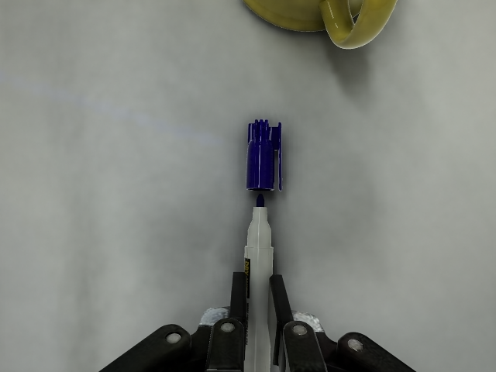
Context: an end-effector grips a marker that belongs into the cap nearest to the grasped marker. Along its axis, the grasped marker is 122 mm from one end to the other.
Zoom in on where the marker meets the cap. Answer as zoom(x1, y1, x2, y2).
zoom(210, 150, 310, 250)
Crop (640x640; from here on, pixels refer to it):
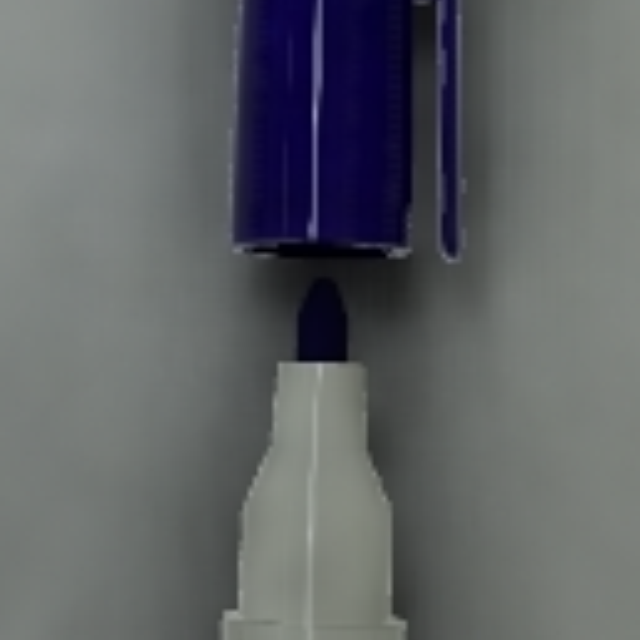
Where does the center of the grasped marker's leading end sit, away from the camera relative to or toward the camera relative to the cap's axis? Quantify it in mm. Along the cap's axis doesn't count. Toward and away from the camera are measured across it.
Unclear from this view: probably between 5.0 mm toward and 13.0 mm away. A closer look or another angle would help.
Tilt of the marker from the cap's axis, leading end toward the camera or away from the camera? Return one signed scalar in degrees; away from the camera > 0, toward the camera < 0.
1
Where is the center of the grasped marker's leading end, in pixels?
[323, 275]
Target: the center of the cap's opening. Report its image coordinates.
[319, 251]
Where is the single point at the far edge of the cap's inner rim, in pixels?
[319, 258]
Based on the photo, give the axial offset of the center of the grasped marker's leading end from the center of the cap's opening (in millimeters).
2.3 mm
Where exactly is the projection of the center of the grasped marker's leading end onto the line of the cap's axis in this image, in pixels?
[318, 277]
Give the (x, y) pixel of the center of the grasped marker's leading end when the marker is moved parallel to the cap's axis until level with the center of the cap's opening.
[324, 248]
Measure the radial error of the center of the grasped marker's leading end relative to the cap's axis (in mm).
2.3 mm
